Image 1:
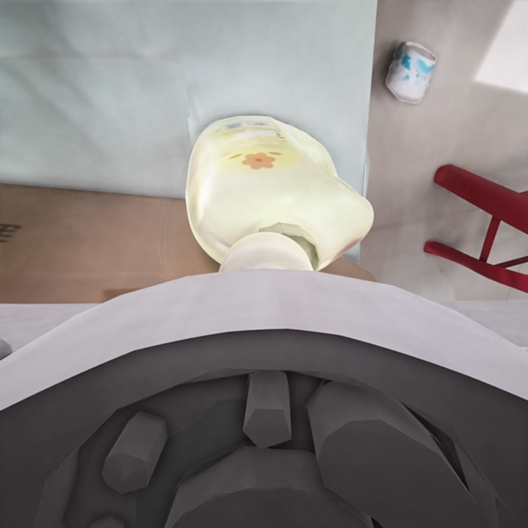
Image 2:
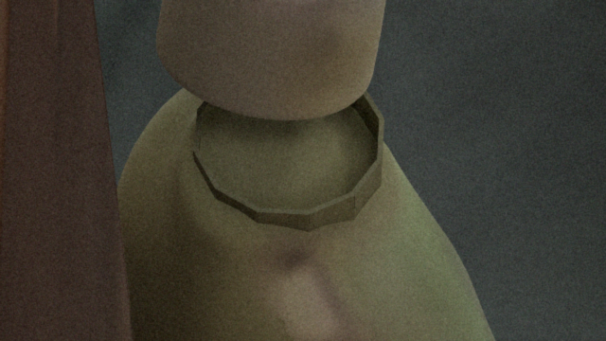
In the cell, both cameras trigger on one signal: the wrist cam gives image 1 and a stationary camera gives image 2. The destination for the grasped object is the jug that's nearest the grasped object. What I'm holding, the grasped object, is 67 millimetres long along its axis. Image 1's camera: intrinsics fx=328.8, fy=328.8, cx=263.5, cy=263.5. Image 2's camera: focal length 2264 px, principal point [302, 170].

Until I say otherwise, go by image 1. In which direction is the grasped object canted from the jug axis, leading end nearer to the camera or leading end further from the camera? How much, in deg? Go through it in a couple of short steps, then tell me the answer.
If it were straight, the grasped object would be seen about 39° from end-on
It's seen about 18° from end-on
Its rear end leans 39 - 18 = 21° nearer to the camera, so its leading end points further from the camera
Final answer: 21° further
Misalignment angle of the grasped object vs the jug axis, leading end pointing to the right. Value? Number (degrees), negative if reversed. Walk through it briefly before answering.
Leading end at [266, 276]
10 mm back along its center line: [266, 281]
If it were straight, that would be at [268, 286]
The difference has a component of 1.1 px to the left
At about 1.66 px/mm, that's 1.1 / 1.66 = 0.7 mm
Its rear end leans asin(0.7 / 10) = 4° that way, so its leading end points to the right
Final answer: 4
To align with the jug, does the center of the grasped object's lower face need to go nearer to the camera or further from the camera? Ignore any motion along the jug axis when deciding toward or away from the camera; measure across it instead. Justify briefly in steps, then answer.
Image 1: leading end at [266, 276], jug at [284, 265]
Image 2: leading end at [263, 58], jug at [289, 134]
Let g be the gap along the axis, d the offset away from image 1's camera, and s the offset to the right in image 1
s ≈ -13.8 mm
In image 1 it looks 2.4 mm out along the axis: 0.61 g + 0.79 d + 0.04 s = 2.4
In image 2 it looks 20.0 mm out along the axis: 0.57 g - 0.66 d - 0.49 s = 20.0
Solving: g = 14.5 mm, d = -7.5 mm
Final answer: Further
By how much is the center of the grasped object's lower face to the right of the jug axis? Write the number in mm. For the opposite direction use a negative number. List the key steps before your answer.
Leading end at [266, 276], jug at [284, 265]
Gap along the axis ≈ 14.5 mm
Pushed straight on, it lands at [262, 263]
Its miss has a component of 20.6 px to the left
Scale that way ≈ 1.49 px/mm
Offset = 20.6 / 1.49 = 13.8 mm
Final answer: -13.8
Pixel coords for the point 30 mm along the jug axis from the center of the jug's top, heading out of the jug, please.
[295, 294]
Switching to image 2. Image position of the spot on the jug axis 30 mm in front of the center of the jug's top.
[288, 66]
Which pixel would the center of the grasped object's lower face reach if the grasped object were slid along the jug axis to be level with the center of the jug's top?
[264, 90]
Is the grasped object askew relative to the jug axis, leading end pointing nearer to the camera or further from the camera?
Nearer
